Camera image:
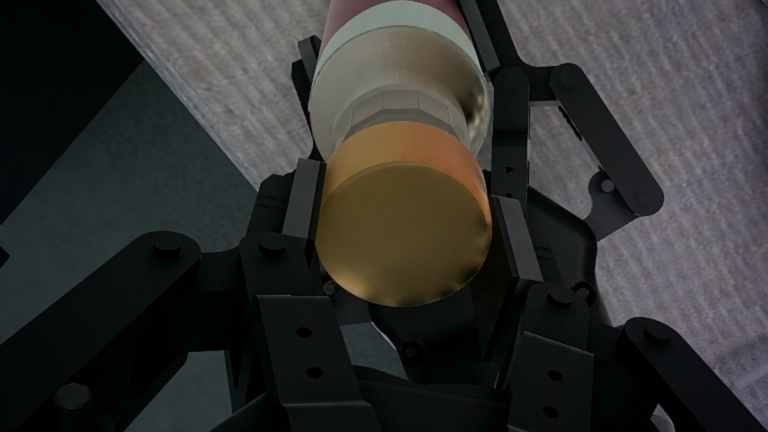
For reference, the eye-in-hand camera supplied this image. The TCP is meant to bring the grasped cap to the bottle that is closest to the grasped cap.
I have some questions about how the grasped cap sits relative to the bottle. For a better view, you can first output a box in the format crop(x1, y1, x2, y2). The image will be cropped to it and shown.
crop(230, 40, 530, 340)
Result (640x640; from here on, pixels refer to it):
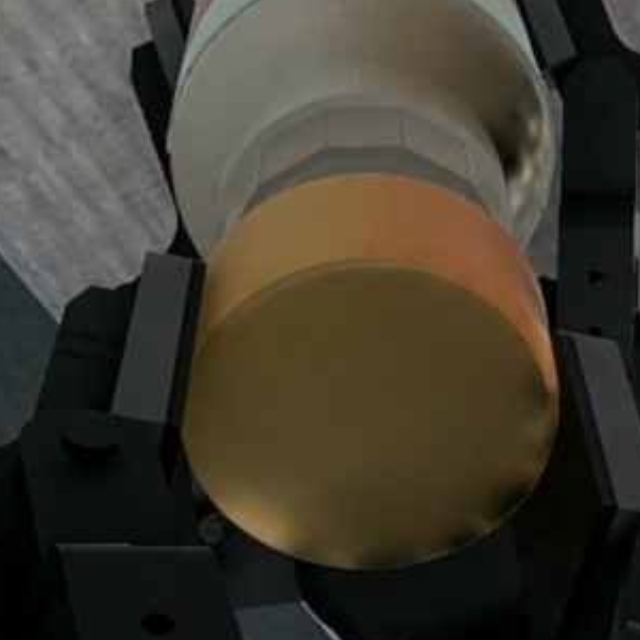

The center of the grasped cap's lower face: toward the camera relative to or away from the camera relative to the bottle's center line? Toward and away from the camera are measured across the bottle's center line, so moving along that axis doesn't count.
Away

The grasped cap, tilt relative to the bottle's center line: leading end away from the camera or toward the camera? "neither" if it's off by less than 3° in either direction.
Toward
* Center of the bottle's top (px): (365, 281)
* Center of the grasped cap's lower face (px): (366, 334)
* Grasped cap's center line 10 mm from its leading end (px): (367, 381)
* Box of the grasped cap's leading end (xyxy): [187, 171, 545, 481]
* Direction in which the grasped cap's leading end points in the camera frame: [0.00, -0.53, 0.85]
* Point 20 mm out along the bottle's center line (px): (367, 357)
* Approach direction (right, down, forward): [0.01, -0.47, 0.89]
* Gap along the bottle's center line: 13.0 mm
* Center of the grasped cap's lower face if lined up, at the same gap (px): (367, 329)
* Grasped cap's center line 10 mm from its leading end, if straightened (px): (367, 375)
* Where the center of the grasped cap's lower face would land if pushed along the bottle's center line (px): (364, 286)
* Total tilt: 4°
